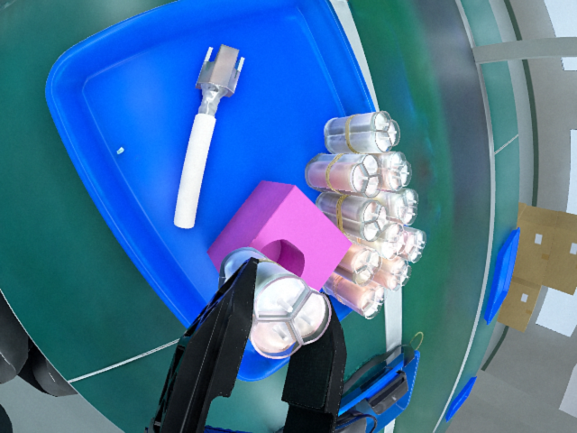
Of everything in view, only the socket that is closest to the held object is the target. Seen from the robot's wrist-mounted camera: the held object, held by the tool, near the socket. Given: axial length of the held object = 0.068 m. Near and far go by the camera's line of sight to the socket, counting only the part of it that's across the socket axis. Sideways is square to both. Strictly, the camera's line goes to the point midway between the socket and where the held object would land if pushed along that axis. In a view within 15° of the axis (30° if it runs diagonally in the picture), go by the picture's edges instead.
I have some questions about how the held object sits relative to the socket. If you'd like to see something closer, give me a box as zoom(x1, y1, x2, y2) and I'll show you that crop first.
zoom(130, 180, 380, 430)
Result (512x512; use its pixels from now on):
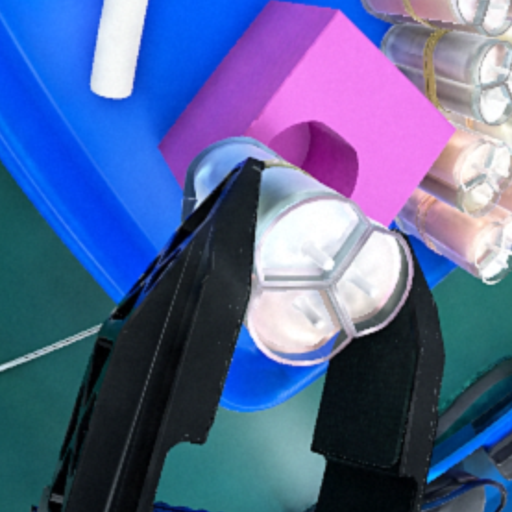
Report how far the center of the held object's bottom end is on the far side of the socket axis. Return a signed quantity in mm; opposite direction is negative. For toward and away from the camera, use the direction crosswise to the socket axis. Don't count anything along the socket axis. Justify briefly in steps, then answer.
Leading end at (241, 201), socket at (307, 178)
Gap along the axis ≈ 9.4 mm
Pushed straight in, it lands at (231, 189)
Its miss has a component of 46.9 px towards the camera
Scale that way ≈ 2.69 px/mm
Offset = 46.9 / 2.69 = 17.4 mm
=> -17.4
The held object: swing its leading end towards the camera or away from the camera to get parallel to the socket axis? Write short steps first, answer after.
Leading end at (241, 201)
50 mm back along its center line: (303, 260)
If it were straight, that would be at (319, 290)
The difference has a component of 30.2 px towards the camera
At about 3.55 px/mm, that's 30.2 / 3.55 = 8.5 mm
Its tail end leans asin(8.5 / 50) = 10° that way, so its leading end points away from the camera
=> Towards
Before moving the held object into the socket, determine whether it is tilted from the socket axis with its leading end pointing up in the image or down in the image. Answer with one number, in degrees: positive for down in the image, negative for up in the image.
3
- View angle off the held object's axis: 21°
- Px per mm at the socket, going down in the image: 3.0
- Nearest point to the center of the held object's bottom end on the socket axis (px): (320, 188)
